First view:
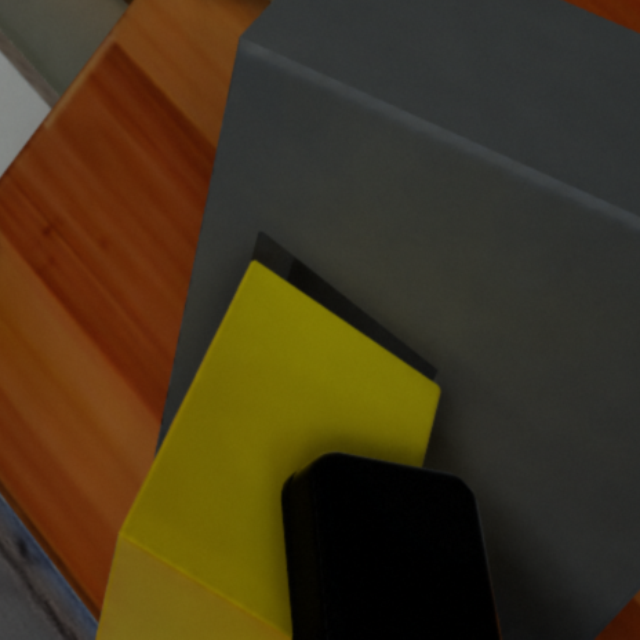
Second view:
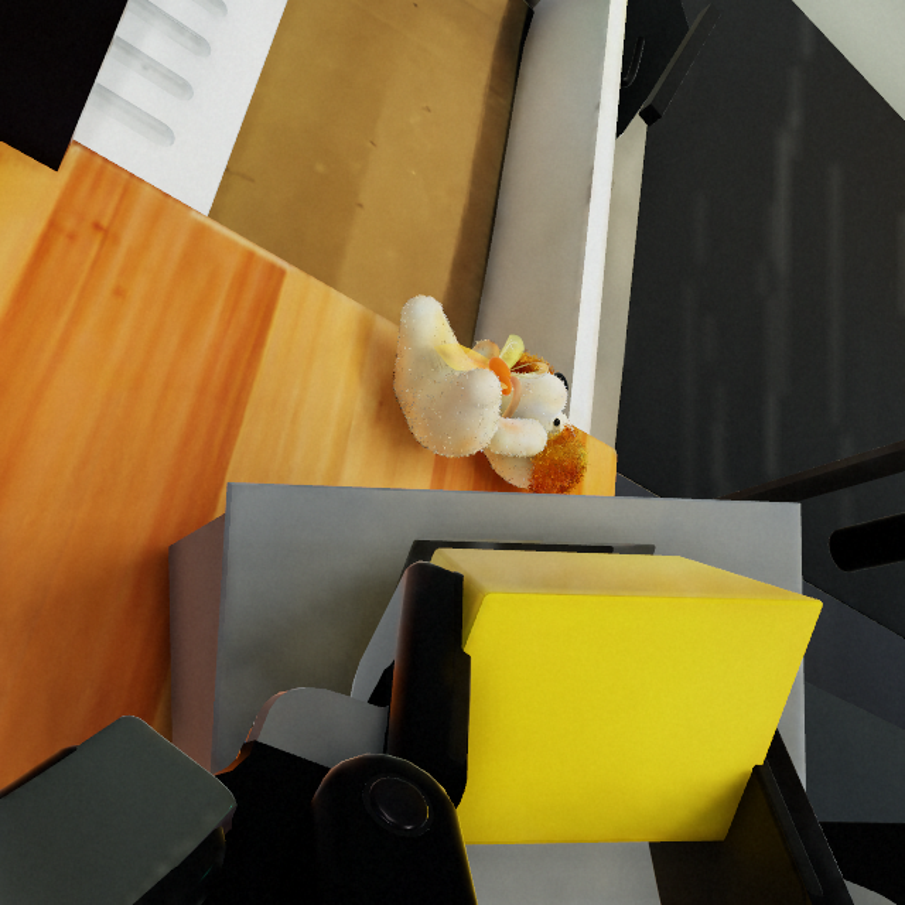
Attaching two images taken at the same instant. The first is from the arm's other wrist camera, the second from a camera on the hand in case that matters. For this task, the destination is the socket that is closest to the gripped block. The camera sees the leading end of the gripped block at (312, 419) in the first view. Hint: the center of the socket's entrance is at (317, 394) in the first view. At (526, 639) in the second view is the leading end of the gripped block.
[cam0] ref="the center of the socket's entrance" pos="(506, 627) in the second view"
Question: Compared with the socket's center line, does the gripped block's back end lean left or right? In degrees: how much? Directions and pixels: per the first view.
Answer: 7° right
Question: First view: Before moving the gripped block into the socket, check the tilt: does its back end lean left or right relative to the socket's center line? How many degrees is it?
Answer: 7° right
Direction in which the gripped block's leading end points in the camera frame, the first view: [0.25, -0.62, 0.75]
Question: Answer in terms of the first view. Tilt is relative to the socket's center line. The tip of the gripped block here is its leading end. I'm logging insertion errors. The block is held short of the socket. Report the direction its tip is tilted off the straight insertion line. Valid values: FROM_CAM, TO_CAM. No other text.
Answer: FROM_CAM
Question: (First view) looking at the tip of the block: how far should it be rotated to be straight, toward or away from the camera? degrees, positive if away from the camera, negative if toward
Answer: -3°
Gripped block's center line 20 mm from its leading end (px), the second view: (562, 672)
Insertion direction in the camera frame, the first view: [0.37, -0.60, 0.70]
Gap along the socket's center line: 5.8 mm
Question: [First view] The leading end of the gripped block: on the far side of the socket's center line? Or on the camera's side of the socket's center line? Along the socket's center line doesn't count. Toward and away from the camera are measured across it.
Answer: Camera's side
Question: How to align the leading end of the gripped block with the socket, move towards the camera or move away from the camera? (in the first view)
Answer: Away
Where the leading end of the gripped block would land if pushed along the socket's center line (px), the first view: (329, 388)
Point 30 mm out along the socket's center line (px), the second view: (546, 646)
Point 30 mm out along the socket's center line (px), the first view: (219, 571)
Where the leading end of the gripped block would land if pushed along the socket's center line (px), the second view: (520, 635)
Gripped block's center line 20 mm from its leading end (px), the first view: (267, 543)
